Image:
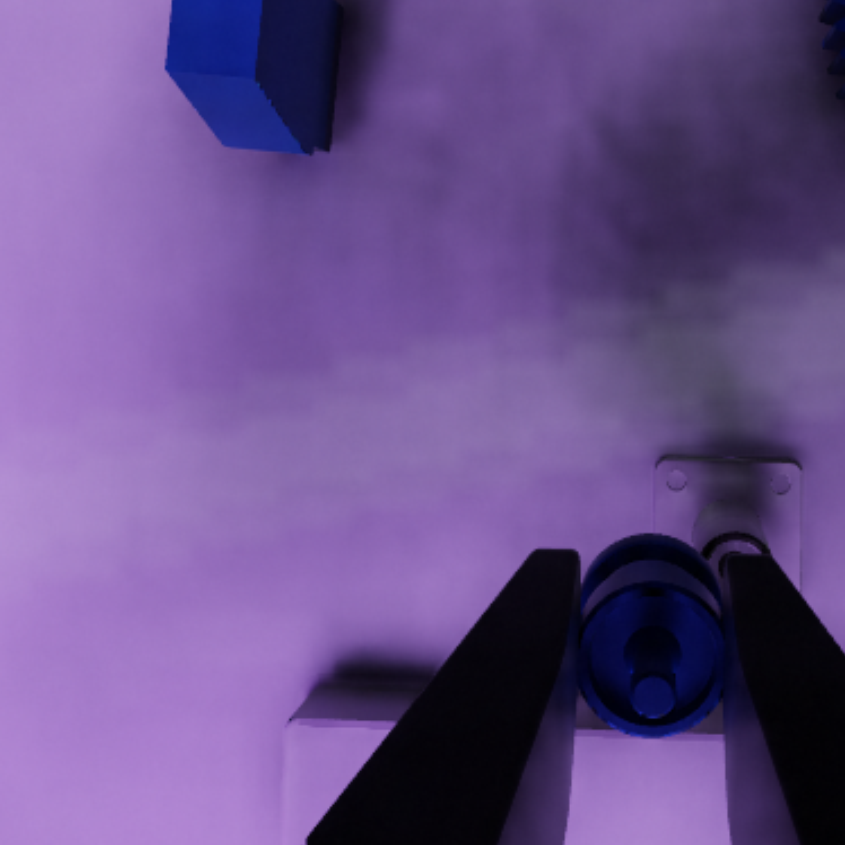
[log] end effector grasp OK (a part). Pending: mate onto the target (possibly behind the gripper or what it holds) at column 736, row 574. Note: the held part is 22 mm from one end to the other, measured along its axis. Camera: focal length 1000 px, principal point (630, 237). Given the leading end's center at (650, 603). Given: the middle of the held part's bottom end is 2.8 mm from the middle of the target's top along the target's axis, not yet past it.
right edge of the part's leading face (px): (722, 597)
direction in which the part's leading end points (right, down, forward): [0.01, 0.03, 1.00]
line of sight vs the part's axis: 18°
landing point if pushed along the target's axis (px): (650, 594)

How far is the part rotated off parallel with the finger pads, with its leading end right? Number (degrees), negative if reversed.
-1

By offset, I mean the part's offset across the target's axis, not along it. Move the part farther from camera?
No

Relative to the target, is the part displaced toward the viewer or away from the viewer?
Away from the viewer
